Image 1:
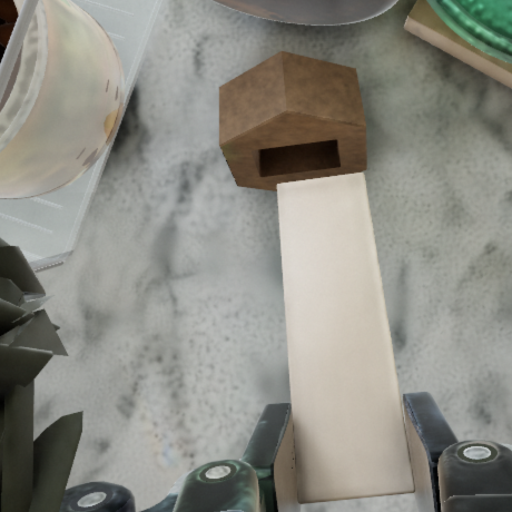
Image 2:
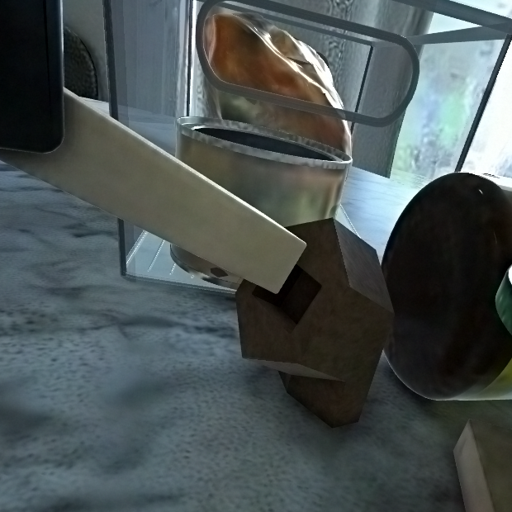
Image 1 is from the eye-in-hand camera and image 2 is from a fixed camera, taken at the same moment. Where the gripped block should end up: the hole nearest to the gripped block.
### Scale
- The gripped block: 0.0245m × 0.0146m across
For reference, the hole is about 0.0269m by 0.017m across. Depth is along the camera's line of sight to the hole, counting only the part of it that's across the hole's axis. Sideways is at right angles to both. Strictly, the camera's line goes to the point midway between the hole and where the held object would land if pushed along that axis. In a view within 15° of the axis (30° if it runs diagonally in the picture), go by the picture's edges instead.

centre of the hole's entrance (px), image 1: [297, 159]
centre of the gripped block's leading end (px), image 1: [322, 189]
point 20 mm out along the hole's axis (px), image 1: [302, 216]
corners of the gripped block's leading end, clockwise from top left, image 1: [276, 183], [363, 171], [365, 194], [284, 205]
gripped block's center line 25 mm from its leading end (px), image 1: [332, 272]
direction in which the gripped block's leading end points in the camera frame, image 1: [-0.09, -0.85, 0.53]
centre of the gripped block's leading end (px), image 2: [270, 252]
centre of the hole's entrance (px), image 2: [284, 290]
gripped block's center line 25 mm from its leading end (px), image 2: [190, 207]
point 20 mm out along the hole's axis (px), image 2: [233, 263]
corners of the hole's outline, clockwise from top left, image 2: [278, 249], [322, 285], [290, 334], [251, 293]
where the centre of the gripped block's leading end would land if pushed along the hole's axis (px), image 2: [311, 276]
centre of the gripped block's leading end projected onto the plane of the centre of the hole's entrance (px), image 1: [316, 141]
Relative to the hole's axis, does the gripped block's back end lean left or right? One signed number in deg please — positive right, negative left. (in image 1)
-0.1
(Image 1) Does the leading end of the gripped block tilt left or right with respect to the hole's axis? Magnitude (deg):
0.1° right
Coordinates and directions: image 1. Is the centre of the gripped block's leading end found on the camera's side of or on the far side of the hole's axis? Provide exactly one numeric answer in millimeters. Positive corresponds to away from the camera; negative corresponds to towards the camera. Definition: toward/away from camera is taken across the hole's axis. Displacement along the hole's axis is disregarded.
-8.8
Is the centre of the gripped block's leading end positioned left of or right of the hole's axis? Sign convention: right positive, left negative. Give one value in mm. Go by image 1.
6.5
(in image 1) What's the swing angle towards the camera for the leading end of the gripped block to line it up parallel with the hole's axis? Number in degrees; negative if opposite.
-0.7
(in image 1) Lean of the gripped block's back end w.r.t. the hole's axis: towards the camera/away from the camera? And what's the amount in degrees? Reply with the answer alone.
0.7° away
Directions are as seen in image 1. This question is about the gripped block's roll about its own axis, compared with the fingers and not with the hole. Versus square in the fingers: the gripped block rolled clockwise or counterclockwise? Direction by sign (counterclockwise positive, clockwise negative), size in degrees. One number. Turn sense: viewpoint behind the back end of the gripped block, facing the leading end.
1.6
